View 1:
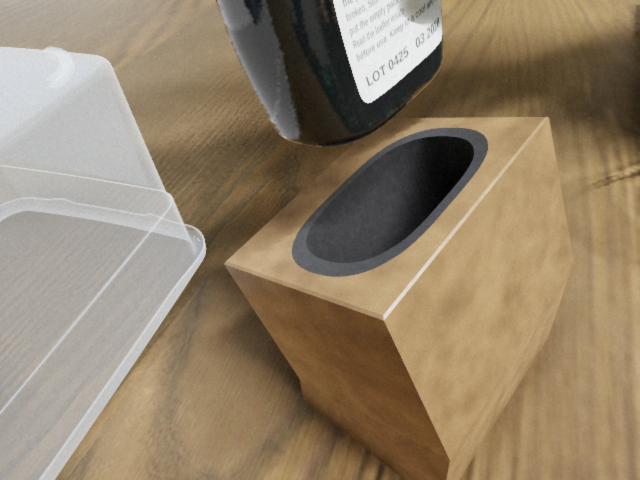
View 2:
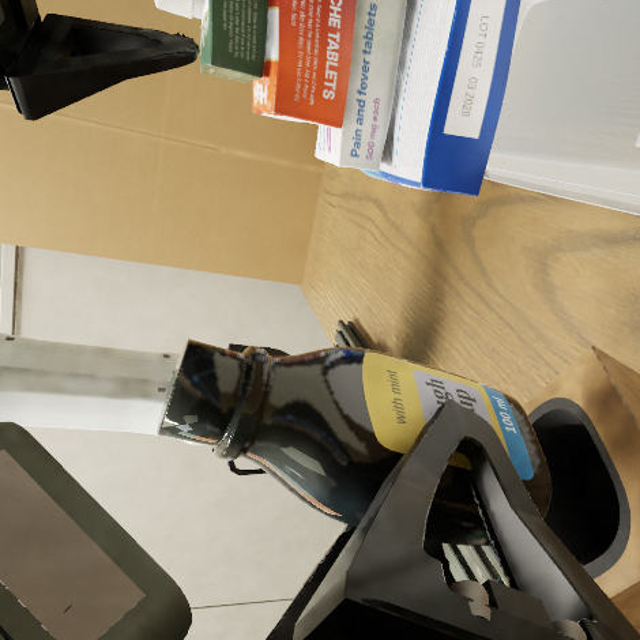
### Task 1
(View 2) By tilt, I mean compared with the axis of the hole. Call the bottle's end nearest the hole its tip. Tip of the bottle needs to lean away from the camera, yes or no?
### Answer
Yes
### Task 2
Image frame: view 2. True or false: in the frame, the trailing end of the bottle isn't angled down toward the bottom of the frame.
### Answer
False
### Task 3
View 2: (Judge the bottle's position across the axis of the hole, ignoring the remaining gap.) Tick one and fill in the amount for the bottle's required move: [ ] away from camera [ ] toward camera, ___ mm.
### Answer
Away from camera, 3 mm
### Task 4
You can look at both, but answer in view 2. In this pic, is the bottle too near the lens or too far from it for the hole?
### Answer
Too near
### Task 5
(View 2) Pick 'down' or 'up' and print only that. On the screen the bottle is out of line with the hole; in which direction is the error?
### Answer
down
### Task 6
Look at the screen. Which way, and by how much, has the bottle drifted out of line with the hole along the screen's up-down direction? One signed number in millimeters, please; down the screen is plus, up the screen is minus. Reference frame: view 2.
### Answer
+2 mm
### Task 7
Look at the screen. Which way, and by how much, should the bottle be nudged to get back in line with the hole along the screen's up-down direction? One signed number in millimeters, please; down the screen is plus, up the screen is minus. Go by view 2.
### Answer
-2 mm
